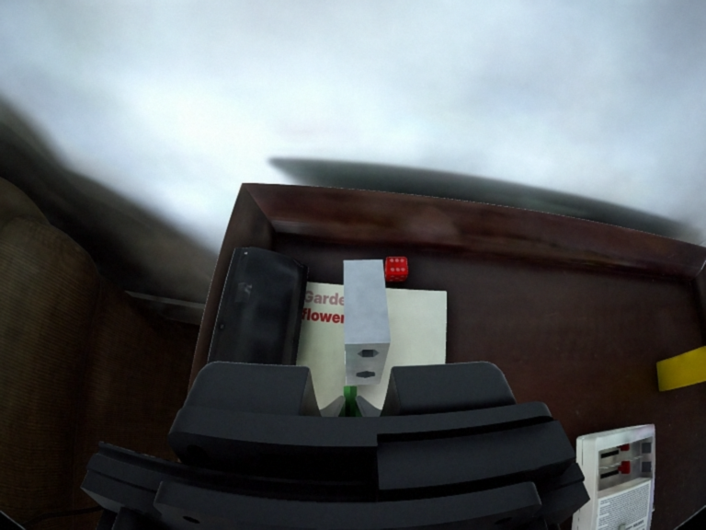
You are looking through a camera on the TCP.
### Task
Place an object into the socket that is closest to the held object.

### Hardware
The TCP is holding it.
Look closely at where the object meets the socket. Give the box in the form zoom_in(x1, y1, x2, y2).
zoom_in(300, 330, 400, 430)
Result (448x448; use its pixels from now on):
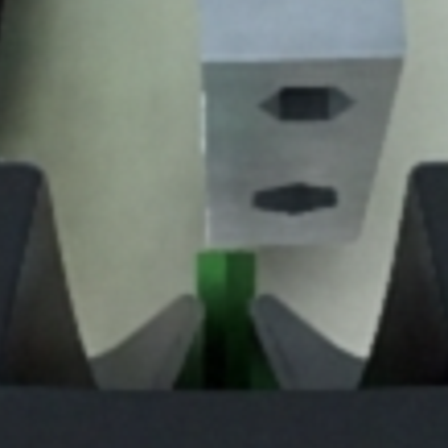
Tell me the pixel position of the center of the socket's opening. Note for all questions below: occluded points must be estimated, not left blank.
[295, 199]
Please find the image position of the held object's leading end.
[226, 253]
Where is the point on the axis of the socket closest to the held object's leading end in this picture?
[298, 252]
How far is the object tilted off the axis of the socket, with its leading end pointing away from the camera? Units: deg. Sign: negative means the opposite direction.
-11
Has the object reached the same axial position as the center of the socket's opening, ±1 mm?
no
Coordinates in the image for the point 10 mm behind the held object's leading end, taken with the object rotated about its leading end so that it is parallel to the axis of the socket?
[228, 337]
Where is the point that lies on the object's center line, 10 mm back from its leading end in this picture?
[226, 339]
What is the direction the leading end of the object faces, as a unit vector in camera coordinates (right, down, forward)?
[0.00, -0.88, 0.47]
